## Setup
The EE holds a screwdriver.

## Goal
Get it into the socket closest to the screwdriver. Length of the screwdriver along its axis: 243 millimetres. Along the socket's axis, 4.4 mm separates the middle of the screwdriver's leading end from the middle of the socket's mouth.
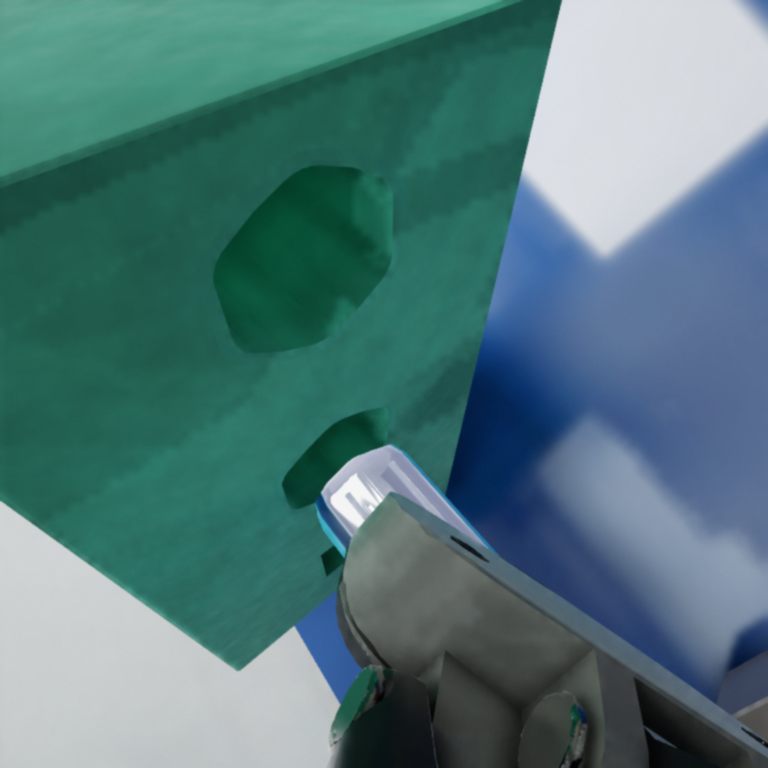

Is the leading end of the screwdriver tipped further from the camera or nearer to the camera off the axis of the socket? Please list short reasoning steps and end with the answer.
Leading end at [350, 474]
10 mm back along its center line: [380, 510]
If it were straight, that would be at [381, 508]
The difference has a component of 0.9 px further from the camera
At about 1.51 px/mm, that's 0.9 / 1.51 = 0.6 mm
Its rear end leans asin(0.6 / 10) = 3° that way, so its leading end points nearer to the camera
Answer: nearer

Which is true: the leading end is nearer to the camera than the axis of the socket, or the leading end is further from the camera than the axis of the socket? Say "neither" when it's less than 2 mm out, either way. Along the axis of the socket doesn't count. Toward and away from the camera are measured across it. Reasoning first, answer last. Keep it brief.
Leading end at [350, 474], socket at [339, 459]
Gap along the axis ≈ 4.4 mm
Pushed straight in, it lands at [337, 459]
Its miss has a component of 0.8 px nearer to the camera
Scale that way ≈ 1.93 px/mm
Offset = 0.8 / 1.93 = 0.4 mm
Answer: neither

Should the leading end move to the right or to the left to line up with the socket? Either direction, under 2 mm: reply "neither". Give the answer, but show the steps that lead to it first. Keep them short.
Leading end at [350, 474], socket at [339, 459]
Gap along the axis ≈ 4.4 mm
Pushed straight in, it lands at [337, 459]
Its miss has a component of 1.6 px to the left
Scale that way ≈ 4.76 px/mm
Offset = 1.6 / 4.76 = 0.3 mm
Answer: neither
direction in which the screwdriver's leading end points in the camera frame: [-0.63, -0.67, 0.40]
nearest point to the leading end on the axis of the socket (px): [352, 473]
